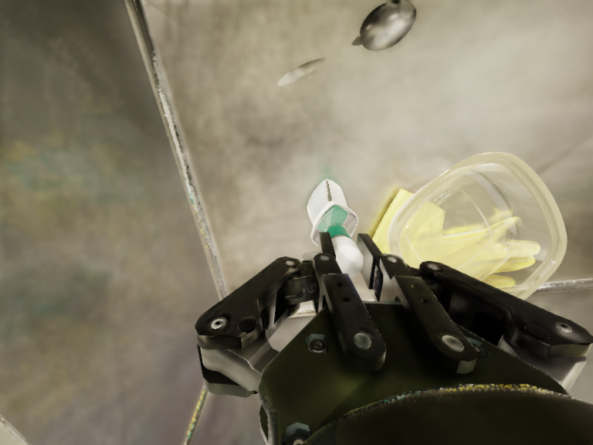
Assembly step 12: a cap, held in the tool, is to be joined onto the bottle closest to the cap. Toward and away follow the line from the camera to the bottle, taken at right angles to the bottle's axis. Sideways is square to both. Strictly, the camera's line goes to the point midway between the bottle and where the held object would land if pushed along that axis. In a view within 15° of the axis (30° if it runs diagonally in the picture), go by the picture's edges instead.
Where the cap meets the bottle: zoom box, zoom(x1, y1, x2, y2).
zoom(290, 200, 390, 300)
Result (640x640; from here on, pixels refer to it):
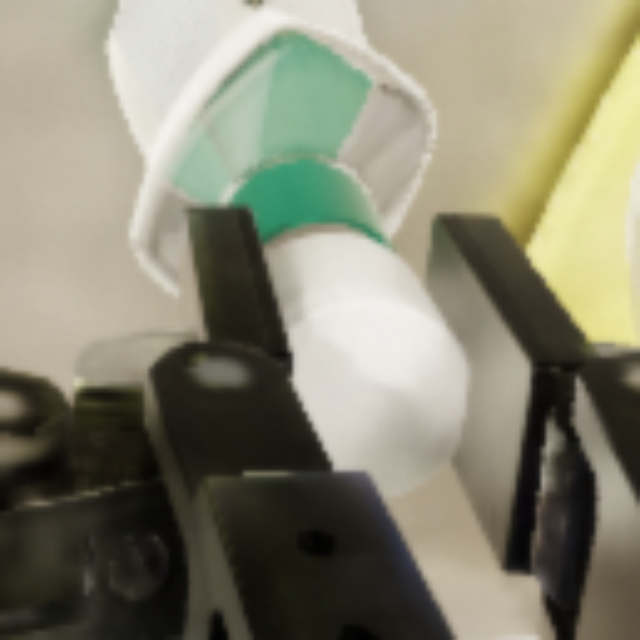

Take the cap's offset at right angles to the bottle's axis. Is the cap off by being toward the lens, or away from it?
Toward the lens, 2 mm.

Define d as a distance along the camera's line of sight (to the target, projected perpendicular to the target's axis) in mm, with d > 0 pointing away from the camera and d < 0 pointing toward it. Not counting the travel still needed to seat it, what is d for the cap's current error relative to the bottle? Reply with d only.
-2

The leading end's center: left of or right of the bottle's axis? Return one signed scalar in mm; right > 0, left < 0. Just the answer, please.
-1

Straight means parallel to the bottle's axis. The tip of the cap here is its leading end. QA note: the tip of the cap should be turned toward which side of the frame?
Right

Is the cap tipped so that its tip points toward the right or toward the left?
Its tip points toward the left.

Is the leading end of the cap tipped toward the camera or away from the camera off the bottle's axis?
away

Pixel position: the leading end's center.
[326, 329]

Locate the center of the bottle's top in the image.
[318, 292]

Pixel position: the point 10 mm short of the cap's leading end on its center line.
[344, 368]

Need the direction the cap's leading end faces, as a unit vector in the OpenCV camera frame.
[-0.01, -0.29, 0.96]

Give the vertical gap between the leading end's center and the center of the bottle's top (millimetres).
12 mm

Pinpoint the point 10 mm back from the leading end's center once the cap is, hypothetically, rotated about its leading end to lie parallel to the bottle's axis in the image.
[342, 377]

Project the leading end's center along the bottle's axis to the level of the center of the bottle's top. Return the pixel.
[308, 278]

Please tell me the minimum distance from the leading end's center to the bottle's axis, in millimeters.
2 mm
